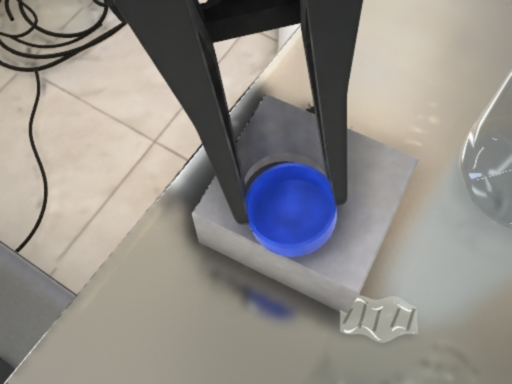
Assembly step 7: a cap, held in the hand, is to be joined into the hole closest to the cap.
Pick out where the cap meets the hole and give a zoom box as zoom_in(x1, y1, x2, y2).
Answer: zoom_in(110, 80, 390, 360)
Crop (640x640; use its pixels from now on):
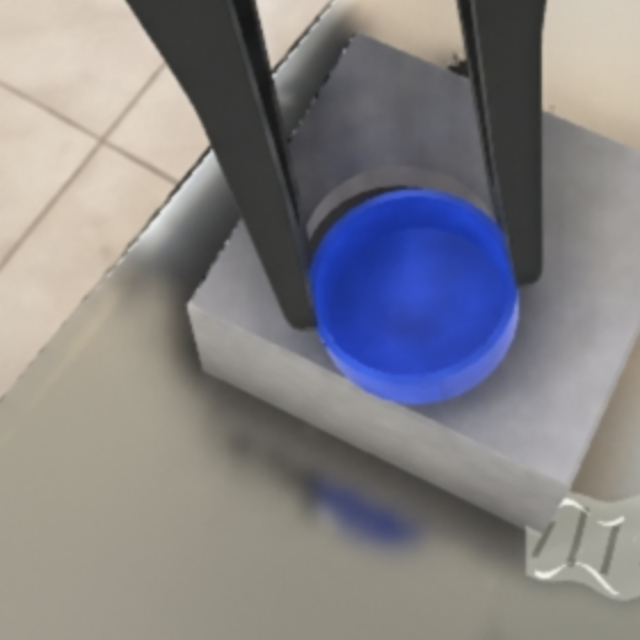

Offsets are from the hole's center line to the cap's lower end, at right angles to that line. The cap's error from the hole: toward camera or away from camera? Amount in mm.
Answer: Toward camera, 12.7 mm.

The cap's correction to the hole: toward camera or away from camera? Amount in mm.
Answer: Away from camera, 12.7 mm.

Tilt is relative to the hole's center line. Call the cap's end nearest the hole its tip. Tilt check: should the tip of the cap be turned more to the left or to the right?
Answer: left

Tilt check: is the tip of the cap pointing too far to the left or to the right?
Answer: right
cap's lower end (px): (418, 312)
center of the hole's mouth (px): (403, 255)
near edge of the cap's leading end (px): (407, 407)
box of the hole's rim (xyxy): [301, 166, 505, 350]
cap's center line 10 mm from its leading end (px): (412, 285)
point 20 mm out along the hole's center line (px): (410, 194)
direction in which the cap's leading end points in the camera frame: [0.15, 0.41, 0.90]
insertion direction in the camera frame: [0.00, 0.43, 0.90]
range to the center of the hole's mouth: 20.4 cm
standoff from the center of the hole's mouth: 7.7 mm
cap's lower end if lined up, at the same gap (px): (405, 233)
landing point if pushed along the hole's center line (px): (415, 332)
